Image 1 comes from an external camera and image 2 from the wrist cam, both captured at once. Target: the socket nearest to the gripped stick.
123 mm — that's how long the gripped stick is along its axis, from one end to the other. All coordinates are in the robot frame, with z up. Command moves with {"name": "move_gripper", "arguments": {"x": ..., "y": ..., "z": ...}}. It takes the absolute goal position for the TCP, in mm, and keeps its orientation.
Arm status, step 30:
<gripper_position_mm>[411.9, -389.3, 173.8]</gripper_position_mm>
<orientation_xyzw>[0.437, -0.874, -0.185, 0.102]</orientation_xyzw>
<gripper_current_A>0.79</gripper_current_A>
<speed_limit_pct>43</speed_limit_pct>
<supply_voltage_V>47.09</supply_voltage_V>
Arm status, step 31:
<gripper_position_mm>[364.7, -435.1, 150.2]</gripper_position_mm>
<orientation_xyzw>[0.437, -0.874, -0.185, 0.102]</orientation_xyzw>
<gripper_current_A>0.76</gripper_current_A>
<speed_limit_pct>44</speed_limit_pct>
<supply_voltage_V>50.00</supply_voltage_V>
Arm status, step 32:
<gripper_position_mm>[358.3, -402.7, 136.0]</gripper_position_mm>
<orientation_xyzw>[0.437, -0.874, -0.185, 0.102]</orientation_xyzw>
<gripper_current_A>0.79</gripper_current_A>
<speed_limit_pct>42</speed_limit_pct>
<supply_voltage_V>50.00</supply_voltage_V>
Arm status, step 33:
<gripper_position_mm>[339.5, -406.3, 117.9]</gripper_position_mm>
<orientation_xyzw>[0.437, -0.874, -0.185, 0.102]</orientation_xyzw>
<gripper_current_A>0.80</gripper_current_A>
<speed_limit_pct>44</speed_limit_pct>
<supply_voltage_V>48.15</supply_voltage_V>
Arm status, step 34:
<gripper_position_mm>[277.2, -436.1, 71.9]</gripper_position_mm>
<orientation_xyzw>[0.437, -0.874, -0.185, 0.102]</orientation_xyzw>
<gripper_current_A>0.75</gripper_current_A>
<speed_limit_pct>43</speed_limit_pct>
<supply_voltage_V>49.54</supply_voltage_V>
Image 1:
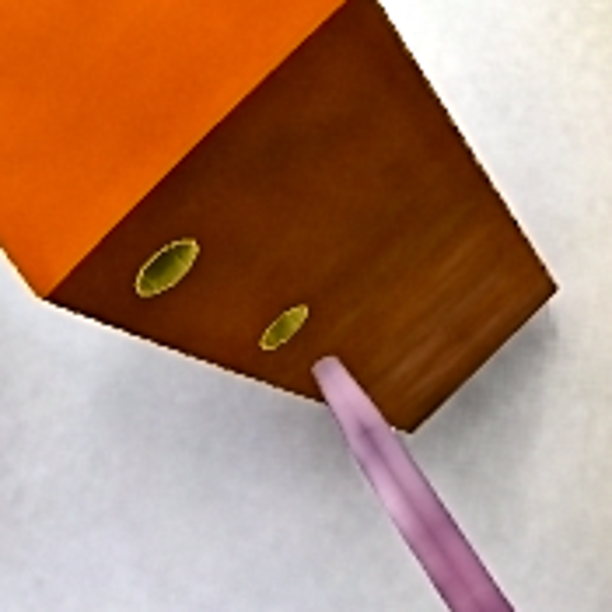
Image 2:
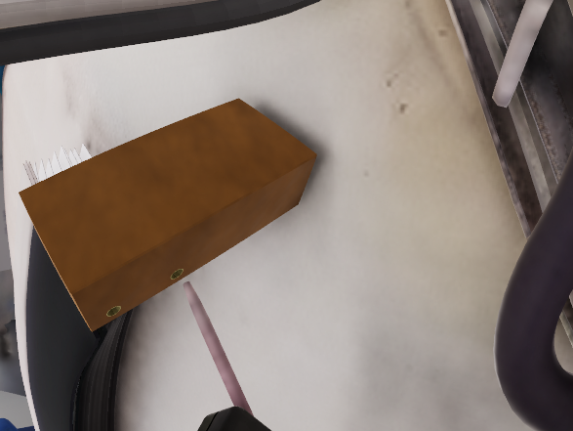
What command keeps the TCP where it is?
{"name": "move_gripper", "arguments": {"x": 277.2, "y": -436.1, "z": 71.9}}
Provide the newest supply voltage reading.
49.54 V
